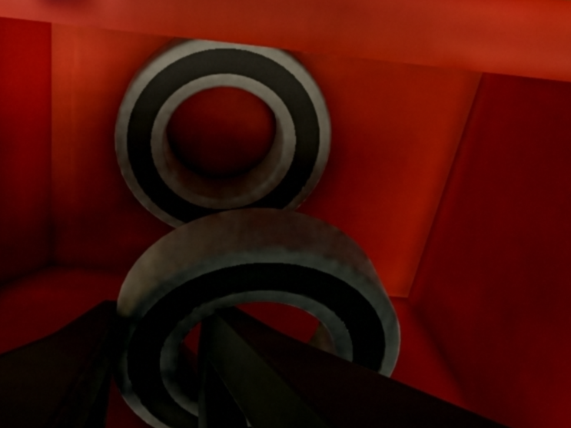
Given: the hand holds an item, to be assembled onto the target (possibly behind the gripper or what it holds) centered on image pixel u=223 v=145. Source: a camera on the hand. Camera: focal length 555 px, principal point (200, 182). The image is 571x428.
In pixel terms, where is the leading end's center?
(248, 315)
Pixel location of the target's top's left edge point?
(115, 160)
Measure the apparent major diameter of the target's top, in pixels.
220 px
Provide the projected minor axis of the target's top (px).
201 px
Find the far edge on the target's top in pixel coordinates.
(235, 238)
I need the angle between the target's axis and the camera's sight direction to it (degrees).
22 degrees
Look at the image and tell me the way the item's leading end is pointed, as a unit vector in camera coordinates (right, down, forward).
[-0.04, -0.50, 0.86]
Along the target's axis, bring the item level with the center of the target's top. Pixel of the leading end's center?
(236, 226)
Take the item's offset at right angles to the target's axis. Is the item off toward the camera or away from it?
away
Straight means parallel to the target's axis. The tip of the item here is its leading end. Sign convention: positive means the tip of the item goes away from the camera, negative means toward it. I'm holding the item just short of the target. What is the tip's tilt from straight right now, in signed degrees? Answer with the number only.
-5
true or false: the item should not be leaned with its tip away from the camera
false
